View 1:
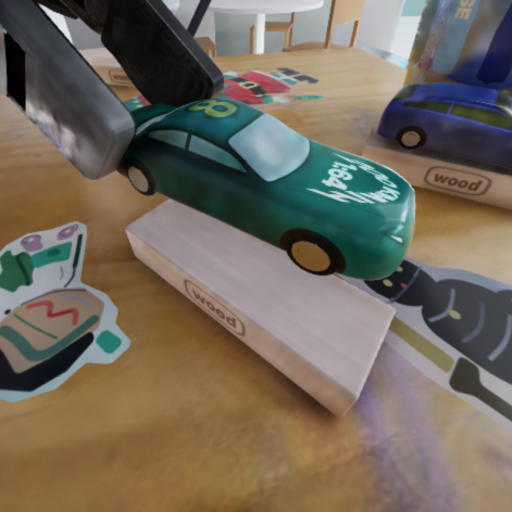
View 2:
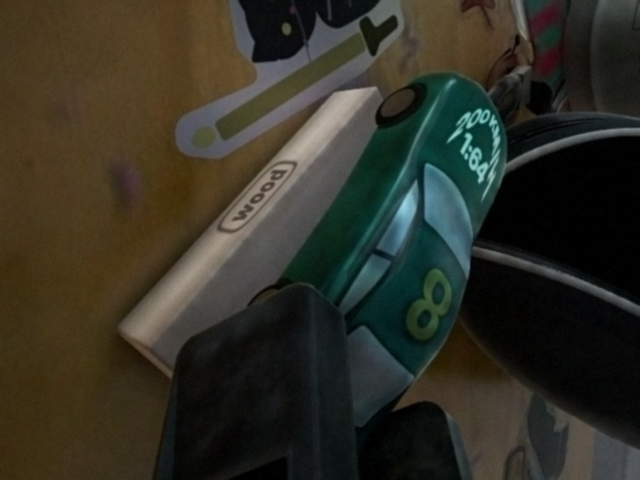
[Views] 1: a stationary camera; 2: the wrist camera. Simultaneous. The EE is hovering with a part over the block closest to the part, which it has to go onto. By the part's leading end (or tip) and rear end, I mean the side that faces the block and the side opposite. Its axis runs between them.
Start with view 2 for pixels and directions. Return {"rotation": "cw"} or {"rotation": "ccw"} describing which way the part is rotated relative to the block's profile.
{"rotation": "ccw"}

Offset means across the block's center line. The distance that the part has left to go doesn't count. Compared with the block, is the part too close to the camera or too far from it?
Too close

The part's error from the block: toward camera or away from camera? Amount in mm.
Toward camera, 6 mm.

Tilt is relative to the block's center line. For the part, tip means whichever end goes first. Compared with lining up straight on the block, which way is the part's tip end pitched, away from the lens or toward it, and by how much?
Away from the lens, 2°

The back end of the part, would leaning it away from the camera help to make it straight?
Yes
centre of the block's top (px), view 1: (240, 261)
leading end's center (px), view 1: (239, 197)
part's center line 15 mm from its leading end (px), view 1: (241, 142)
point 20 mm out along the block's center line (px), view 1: (240, 207)
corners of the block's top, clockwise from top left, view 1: (122, 227), (180, 189), (398, 307), (357, 401)
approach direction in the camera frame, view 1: [0.02, 0.75, 0.66]
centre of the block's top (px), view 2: (308, 239)
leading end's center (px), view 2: (354, 249)
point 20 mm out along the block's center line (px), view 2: (380, 251)
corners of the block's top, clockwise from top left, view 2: (377, 83), (417, 167), (228, 423), (143, 349)
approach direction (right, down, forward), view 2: [-0.68, -0.11, 0.73]
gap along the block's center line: 0.019 m
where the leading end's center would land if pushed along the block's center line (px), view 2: (288, 238)
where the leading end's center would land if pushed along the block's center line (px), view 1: (239, 246)
